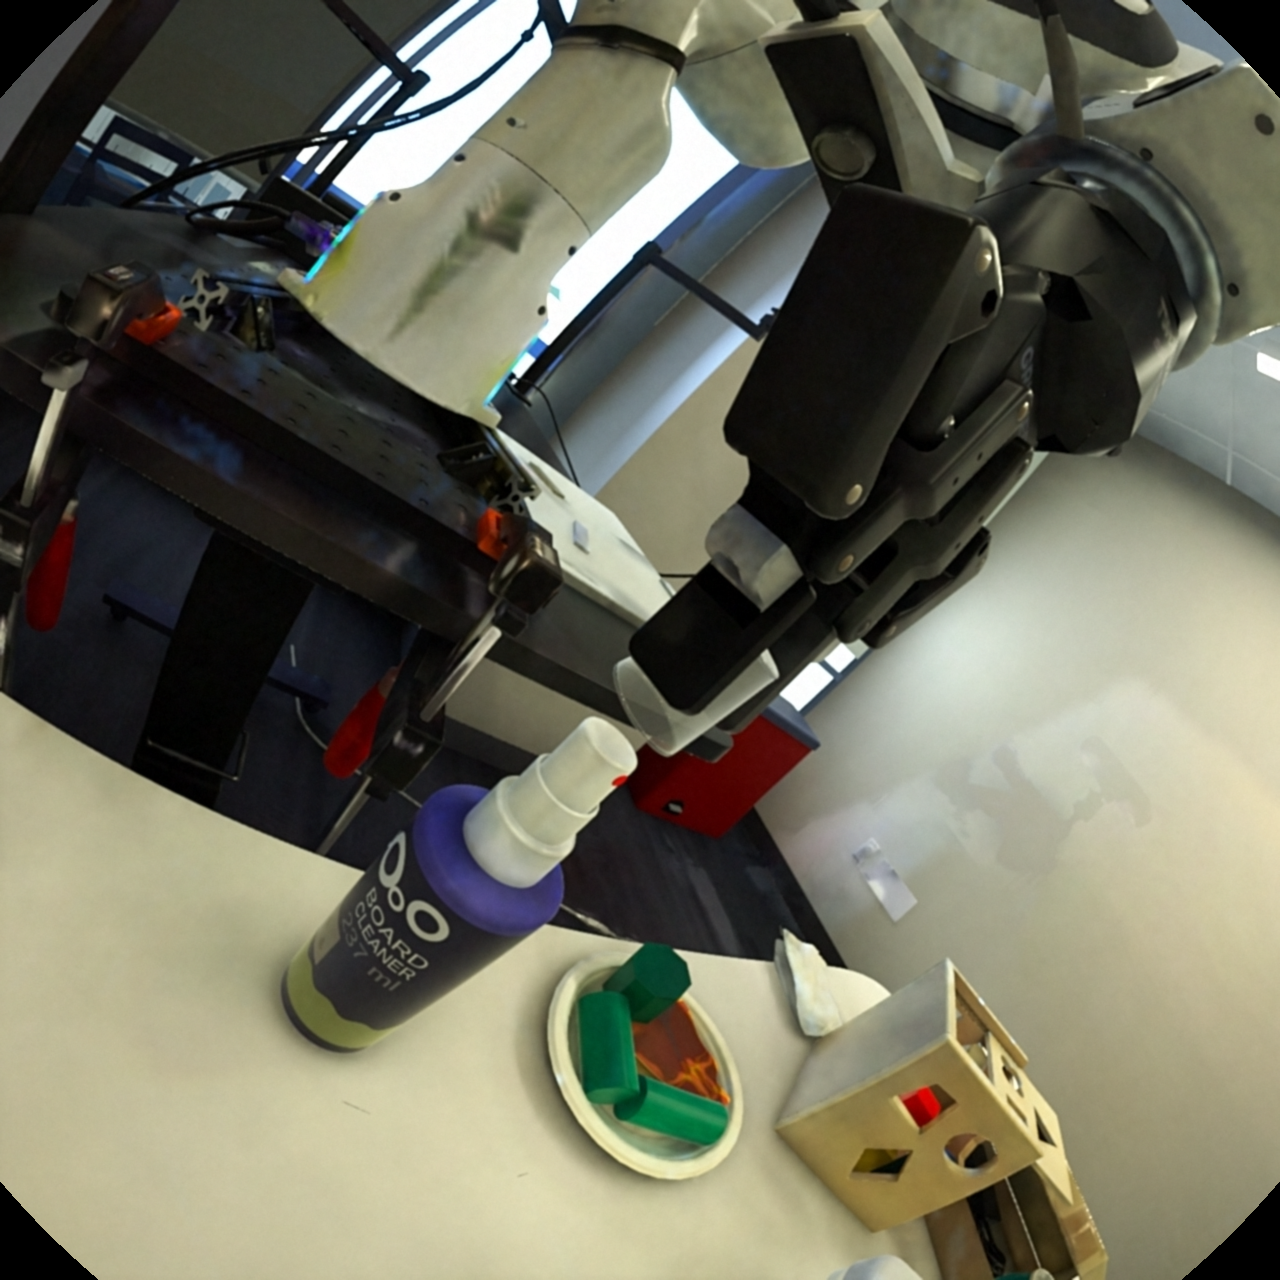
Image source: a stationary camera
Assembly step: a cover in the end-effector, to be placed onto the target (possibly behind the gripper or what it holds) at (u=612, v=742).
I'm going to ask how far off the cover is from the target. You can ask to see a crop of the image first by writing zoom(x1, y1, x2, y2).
zoom(580, 610, 790, 820)
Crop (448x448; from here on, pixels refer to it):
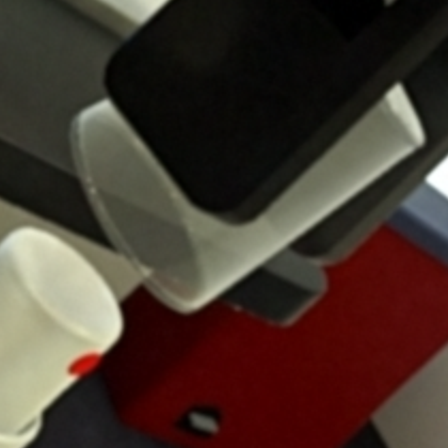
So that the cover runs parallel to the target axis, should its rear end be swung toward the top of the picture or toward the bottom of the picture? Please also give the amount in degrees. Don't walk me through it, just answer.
up, 13°
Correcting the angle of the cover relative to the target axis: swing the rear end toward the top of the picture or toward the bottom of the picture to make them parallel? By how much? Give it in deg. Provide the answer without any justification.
up, 13°
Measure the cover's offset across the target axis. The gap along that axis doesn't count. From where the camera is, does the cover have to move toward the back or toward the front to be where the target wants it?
back
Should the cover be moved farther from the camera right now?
Yes
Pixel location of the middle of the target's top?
(69, 281)
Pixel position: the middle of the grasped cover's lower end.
(139, 210)
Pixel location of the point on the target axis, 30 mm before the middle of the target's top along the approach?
(247, 107)
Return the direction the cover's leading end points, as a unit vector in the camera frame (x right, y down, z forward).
[-0.82, 0.51, 0.27]
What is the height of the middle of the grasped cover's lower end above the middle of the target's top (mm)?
13.1 mm
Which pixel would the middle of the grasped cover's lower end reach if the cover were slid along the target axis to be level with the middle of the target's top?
(63, 284)
